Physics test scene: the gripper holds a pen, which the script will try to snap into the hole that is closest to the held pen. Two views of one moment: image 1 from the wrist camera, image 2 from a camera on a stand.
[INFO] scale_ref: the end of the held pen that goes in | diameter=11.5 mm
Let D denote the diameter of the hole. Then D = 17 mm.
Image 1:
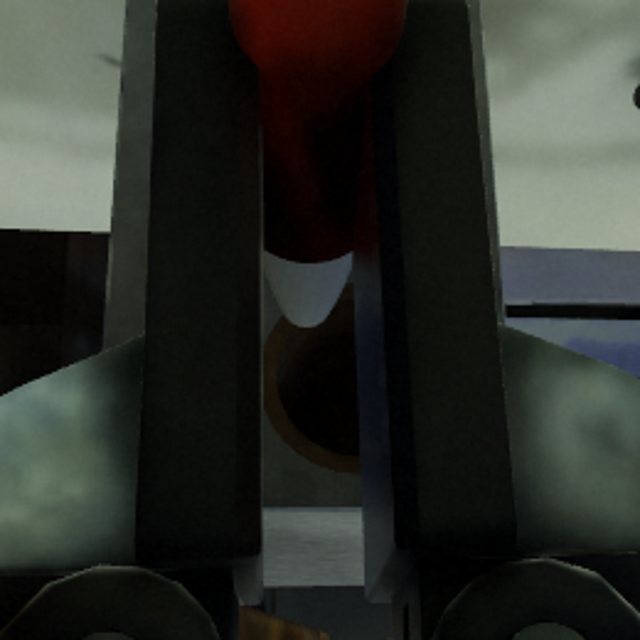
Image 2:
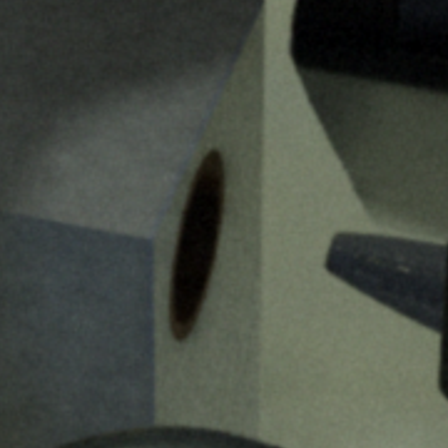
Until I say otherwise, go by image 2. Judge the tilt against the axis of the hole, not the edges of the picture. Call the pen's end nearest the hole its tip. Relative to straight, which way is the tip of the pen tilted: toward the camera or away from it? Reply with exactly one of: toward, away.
toward

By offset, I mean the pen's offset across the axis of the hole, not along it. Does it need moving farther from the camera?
No.
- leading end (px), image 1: [306, 309]
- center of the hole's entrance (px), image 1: [359, 375]
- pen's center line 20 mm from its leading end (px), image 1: [309, 177]
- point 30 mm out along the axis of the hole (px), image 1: [380, 252]
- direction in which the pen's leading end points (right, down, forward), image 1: [-0.06, 0.52, 0.85]
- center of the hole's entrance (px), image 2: [197, 245]
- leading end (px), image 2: [329, 250]
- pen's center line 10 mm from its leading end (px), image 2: [419, 279]
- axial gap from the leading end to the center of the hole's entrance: 12.9 mm
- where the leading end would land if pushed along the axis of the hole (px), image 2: [212, 227]
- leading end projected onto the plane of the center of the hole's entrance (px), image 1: [304, 356]

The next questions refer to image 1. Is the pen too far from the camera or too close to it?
Too far from the camera, by 1.5 mm.
